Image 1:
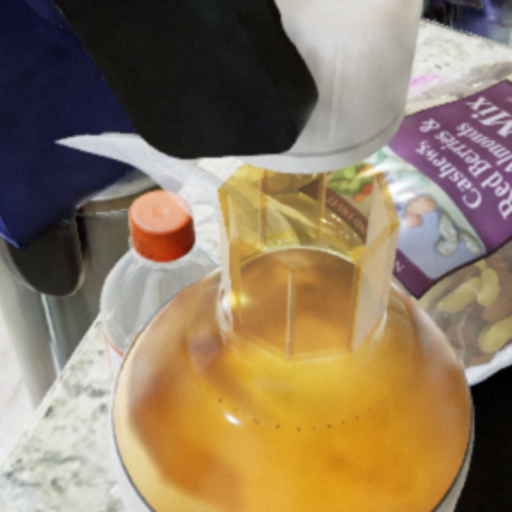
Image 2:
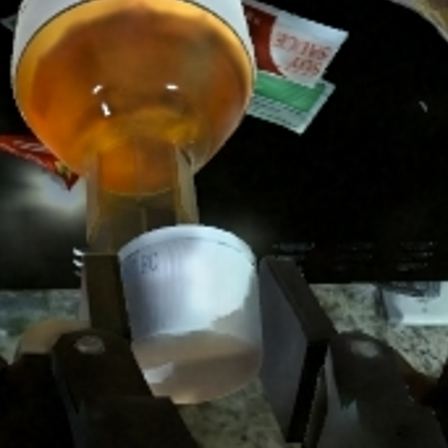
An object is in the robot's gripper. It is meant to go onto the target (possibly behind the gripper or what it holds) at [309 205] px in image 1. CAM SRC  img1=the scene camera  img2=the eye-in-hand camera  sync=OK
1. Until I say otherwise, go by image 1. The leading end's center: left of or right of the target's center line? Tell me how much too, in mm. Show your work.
Leading end at [293, 87], target at [309, 205]
Gap along the axis ≈ 13.7 mm
Pushed straight on, it lands at [291, 160]
Its miss has a component of 20.7 px left
Scale that way ≈ 7.16 px/mm
Offset = 20.7 / 7.16 = 2.9 mm
So: Left, 2.9 mm

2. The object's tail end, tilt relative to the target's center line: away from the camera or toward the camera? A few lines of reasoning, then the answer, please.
Leading end at [293, 87]
10 mm back along its center line: [297, 28]
If it were straight, that would be at [296, 25]
The difference has a component of 2.3 px toward the camera
At about 5.07 px/mm, that's 2.3 / 5.07 = 0.5 mm
Its tail end leans asin(0.5 / 10) = 3° that way, so its leading end points away from the camera
So: Toward

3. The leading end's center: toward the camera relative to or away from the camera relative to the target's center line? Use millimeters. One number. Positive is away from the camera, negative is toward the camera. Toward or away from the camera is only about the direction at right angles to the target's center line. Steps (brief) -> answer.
Image 1: leading end at [293, 87], target at [309, 205]
Image 2: leading end at [183, 271], target at [143, 238]
Let g be the gap along the axis, d the offset away from image 1's camera, and s the offset to the right in image 1
s ≈ -2.9 mm
In image 1 it looks 15.5 mm out along the axis: 0.68 g + 0.73 d + 0.01 s = 15.5
In image 2 it looks 7.8 mm across the axis (right is positive): 0.98 d + 0.18 s = 7.8
Solving: g = 13.7 mm, d = 8.5 mm
So: +8.5

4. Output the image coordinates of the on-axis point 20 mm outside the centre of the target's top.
[316, 95]

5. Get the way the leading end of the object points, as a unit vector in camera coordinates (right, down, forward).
[-0.20, 0.54, 0.82]

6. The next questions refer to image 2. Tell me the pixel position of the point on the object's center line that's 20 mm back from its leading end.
[188, 352]

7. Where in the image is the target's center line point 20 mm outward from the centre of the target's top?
[149, 310]

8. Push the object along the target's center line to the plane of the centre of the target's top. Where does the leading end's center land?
[177, 223]
